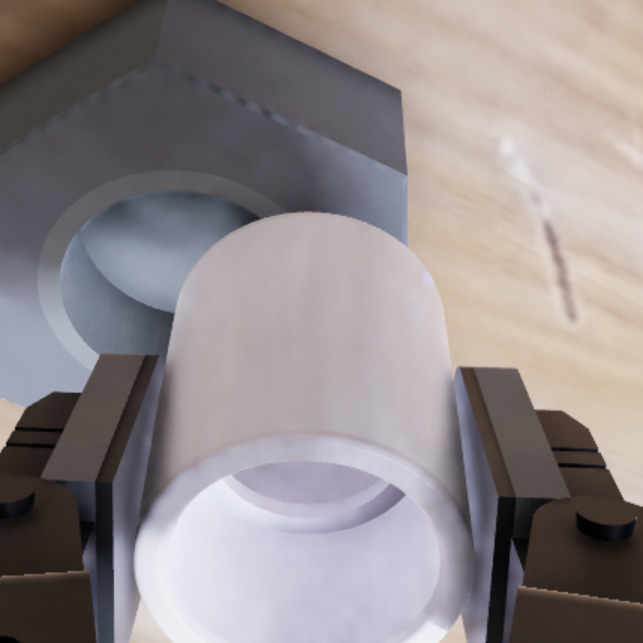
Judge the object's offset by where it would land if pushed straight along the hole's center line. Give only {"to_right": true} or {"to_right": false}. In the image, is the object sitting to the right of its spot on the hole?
{"to_right": true}
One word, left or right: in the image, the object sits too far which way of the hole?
right
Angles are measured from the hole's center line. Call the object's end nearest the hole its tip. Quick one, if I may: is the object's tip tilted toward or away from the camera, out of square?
Away
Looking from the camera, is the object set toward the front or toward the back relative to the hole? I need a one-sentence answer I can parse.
It is set toward the front.
